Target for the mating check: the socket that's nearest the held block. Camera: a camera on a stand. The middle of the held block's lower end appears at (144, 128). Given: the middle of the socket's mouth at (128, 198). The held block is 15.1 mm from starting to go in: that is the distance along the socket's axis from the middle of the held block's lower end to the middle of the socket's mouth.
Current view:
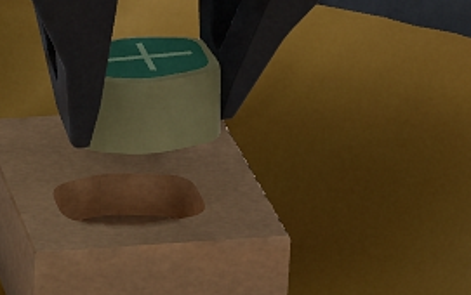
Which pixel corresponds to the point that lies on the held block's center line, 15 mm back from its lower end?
(144, 62)
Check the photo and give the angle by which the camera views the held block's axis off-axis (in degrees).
65°
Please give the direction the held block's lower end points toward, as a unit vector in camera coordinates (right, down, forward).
[0.01, 0.90, 0.44]
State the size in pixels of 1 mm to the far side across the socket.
2.1
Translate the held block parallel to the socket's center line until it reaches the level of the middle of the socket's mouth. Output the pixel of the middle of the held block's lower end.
(141, 194)
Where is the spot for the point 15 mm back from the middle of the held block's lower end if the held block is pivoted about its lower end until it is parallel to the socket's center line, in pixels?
(146, 62)
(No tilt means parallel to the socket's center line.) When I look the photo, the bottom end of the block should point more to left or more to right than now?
left
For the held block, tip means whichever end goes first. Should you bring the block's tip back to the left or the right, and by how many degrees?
The left, 2°
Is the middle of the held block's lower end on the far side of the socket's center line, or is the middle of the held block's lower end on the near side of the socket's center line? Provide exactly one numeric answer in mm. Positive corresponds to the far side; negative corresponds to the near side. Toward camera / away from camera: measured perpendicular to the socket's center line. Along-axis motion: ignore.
3
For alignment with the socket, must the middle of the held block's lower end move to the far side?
No
